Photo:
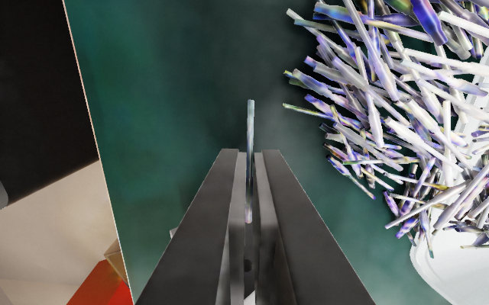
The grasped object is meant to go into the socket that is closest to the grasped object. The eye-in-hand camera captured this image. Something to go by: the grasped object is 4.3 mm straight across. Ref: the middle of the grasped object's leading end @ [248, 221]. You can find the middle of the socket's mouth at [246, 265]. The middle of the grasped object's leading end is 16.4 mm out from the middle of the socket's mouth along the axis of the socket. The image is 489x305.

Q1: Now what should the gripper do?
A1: Swing the grasped object's rear end 4.3° closer to the camera, pivoting on its leading end. Move the grasped object 8.5 mm closer to the camera. Then guide it straight in.
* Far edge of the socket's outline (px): [246, 259]
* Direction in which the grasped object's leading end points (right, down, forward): [-0.01, 0.95, 0.31]
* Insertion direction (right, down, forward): [-0.03, 0.93, 0.38]
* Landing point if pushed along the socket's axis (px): [247, 247]
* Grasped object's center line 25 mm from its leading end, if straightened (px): [250, 171]
